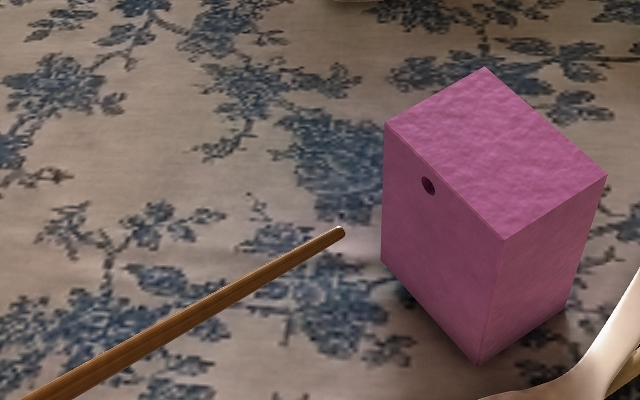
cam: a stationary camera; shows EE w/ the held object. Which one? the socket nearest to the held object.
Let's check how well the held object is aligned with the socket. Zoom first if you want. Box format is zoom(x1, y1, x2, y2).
zoom(220, 90, 470, 340)
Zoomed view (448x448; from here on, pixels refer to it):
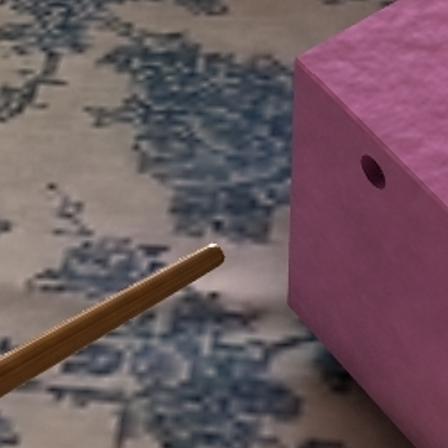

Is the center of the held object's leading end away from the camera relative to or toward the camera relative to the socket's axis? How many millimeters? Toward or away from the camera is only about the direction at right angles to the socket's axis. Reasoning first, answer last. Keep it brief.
Leading end at (220, 251), socket at (373, 172)
Gap along the axis ≈ 24.8 mm
Pushed straight in, it lands at (375, 159)
Its miss has a component of 8.8 px toward the camera
Scale that way ≈ 3.25 px/mm
Offset = 8.8 / 3.25 = 2.7 mm
Final answer: toward, 2.7 mm

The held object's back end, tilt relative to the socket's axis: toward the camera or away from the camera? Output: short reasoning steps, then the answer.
Leading end at (220, 251)
20 mm back along its center line: (82, 330)
If it were straight, that would be at (87, 330)
The difference has a component of 5.7 px away from the camera
At about 2.0 px/mm, that's 5.7 / 2.0 = 2.8 mm
Its back end leans asin(2.8 / 20) = 8° that way, so its leading end points toward the camera
Final answer: away

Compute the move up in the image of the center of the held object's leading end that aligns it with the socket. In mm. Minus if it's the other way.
-1.3

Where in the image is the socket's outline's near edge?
(380, 167)

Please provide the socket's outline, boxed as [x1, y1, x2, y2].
[361, 154, 385, 189]

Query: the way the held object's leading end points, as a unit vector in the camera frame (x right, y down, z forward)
[0.86, -0.48, 0.19]

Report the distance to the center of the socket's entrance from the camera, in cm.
23.2 cm
